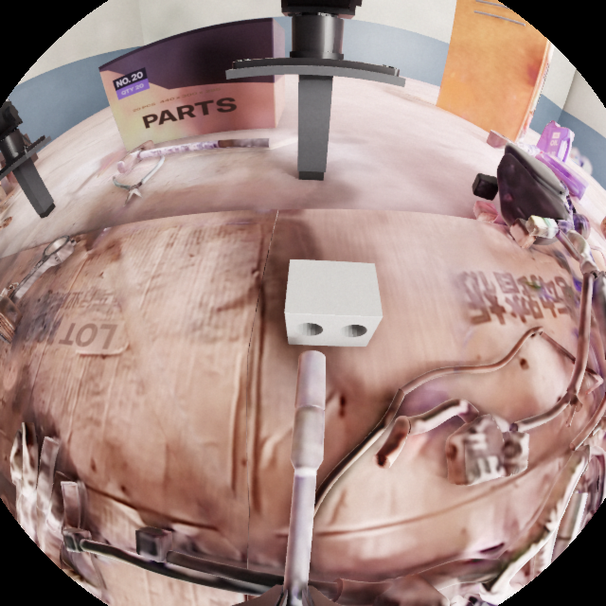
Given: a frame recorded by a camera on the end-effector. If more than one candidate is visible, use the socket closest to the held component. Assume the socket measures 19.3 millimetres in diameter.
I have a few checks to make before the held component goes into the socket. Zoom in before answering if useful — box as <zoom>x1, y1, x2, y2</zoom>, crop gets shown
<zoom>210, 260, 410, 460</zoom>
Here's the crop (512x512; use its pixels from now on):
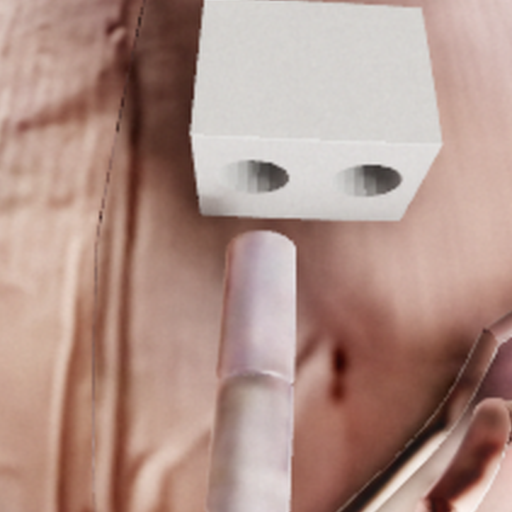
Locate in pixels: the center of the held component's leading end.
(261, 248)
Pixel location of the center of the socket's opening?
(252, 177)
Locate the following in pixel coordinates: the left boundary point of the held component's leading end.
(227, 246)
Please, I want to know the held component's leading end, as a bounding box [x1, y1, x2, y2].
[227, 229, 296, 265]
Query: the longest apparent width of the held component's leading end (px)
69 px
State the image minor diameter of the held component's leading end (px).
36 px
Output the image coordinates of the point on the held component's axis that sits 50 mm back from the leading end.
(251, 429)
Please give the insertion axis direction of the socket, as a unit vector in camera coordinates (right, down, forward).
[0.05, -0.84, 0.54]
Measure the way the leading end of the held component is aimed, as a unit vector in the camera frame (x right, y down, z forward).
[0.06, -0.71, 0.70]
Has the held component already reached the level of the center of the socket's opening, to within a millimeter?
No
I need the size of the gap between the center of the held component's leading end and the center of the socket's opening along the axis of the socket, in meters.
0.016 m
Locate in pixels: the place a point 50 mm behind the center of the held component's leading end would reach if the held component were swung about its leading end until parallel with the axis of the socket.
(254, 435)
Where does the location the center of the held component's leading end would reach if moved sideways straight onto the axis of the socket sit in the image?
(250, 233)
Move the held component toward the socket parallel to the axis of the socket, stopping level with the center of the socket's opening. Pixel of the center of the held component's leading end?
(263, 194)
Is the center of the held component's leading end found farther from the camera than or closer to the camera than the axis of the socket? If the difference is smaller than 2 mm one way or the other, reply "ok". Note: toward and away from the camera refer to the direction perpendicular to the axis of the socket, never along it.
Farther
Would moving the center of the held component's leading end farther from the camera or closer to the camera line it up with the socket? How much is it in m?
Closer, 0.010 m
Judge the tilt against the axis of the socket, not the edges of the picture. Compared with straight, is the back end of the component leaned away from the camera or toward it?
Toward the camera
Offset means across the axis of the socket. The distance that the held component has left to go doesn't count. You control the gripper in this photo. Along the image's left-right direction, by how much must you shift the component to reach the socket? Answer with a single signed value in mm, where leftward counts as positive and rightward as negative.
+3 mm
